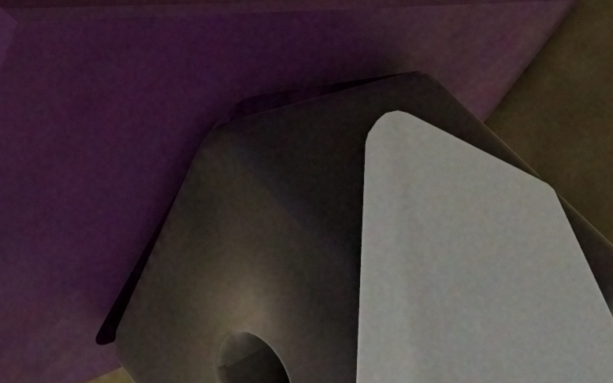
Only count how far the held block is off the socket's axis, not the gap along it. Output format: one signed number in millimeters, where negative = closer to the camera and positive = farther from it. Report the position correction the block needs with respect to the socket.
4.4
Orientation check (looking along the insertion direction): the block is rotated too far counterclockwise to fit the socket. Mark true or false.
True
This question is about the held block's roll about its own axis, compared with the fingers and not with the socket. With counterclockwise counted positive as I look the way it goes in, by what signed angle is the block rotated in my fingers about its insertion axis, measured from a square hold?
5°
